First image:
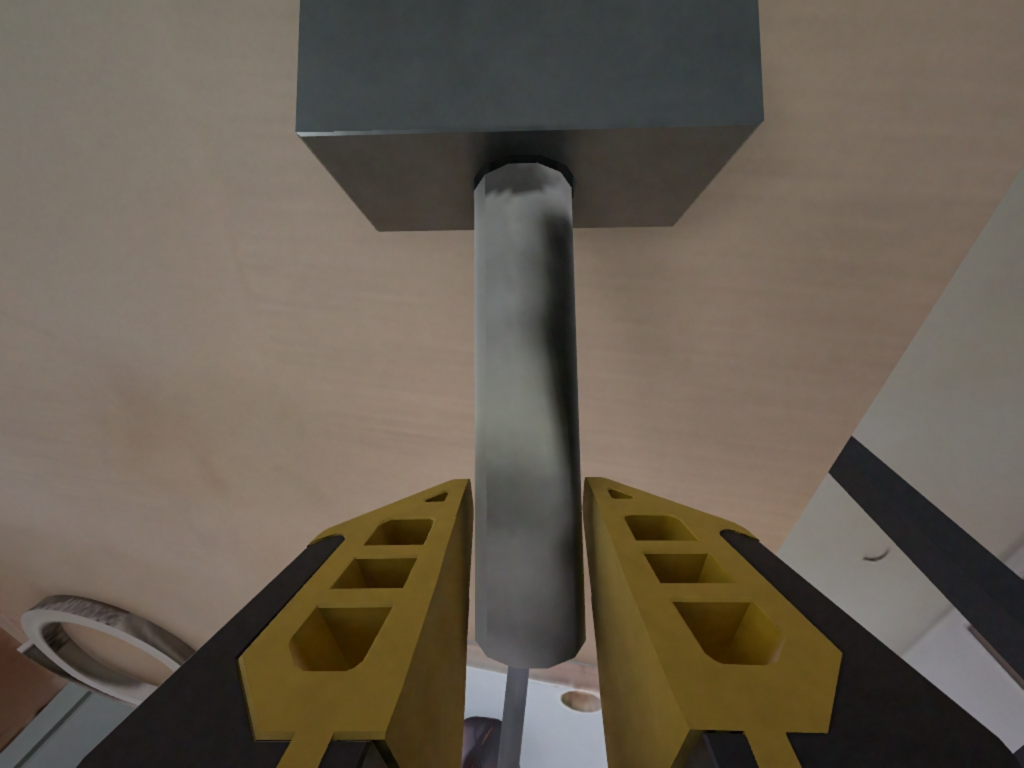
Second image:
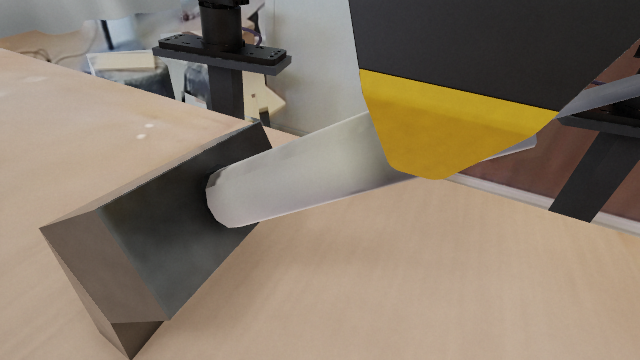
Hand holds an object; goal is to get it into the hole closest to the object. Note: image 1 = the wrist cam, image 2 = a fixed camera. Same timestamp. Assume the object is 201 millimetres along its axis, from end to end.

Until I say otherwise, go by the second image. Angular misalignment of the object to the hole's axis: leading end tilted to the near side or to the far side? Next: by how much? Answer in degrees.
Far side, 1°

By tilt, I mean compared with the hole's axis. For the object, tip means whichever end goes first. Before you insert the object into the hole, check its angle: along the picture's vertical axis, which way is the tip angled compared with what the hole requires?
Down

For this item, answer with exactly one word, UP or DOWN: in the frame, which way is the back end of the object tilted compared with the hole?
UP

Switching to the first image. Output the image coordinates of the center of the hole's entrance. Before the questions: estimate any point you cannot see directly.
[523, 190]

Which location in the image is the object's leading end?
[522, 196]

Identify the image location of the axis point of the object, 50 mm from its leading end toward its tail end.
[522, 374]

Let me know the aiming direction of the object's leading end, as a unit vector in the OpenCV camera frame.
[0.00, -0.99, 0.11]

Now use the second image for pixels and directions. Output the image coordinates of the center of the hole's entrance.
[227, 195]

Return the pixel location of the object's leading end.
[229, 198]

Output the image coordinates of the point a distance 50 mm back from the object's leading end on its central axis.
[326, 166]

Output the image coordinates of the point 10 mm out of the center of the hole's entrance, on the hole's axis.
[244, 190]

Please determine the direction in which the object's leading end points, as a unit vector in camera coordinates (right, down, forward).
[-0.85, 0.26, 0.46]

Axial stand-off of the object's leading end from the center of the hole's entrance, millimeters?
0.7 mm

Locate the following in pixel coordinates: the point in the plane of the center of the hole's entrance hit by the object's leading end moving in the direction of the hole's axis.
[228, 198]

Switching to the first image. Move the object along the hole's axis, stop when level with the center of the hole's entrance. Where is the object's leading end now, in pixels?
[522, 194]
